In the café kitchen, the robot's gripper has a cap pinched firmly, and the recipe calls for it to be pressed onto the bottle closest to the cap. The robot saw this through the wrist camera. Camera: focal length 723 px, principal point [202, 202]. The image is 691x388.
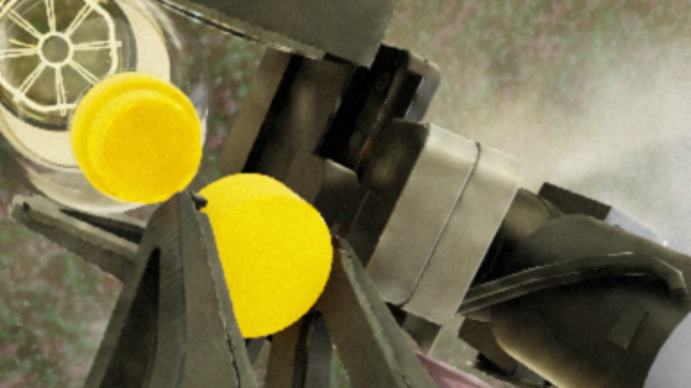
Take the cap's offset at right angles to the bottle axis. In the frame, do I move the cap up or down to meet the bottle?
up

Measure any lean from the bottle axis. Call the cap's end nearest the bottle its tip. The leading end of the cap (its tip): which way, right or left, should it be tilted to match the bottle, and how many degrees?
Right, 5°

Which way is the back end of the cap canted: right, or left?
It's canted right.

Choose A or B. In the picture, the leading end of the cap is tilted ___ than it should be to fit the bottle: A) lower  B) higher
B

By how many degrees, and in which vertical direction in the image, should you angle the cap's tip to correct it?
4° down

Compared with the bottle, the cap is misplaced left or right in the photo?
Right

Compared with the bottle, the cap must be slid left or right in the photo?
Left
